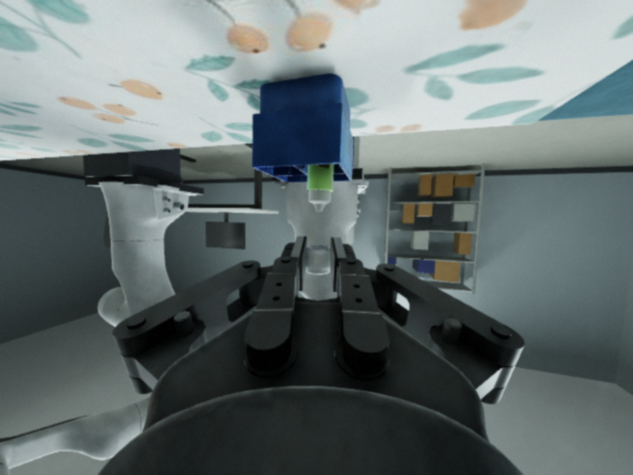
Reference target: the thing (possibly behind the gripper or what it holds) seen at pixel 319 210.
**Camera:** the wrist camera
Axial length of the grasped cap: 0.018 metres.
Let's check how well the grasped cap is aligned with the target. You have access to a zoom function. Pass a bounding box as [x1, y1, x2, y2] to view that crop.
[270, 180, 370, 280]
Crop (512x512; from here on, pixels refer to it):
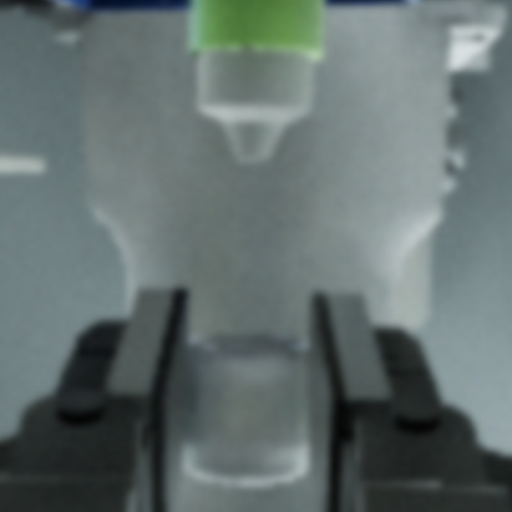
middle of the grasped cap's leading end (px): (248, 341)
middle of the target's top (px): (253, 158)
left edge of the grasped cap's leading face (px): (184, 340)
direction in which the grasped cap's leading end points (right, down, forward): [0.02, -1.00, -0.09]
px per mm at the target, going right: 7.4
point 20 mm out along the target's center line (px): (249, 305)
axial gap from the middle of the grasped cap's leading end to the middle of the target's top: 25.5 mm
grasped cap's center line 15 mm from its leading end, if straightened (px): (245, 446)
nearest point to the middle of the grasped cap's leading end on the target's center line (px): (248, 345)
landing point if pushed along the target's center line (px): (252, 159)
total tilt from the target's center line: 1 degree
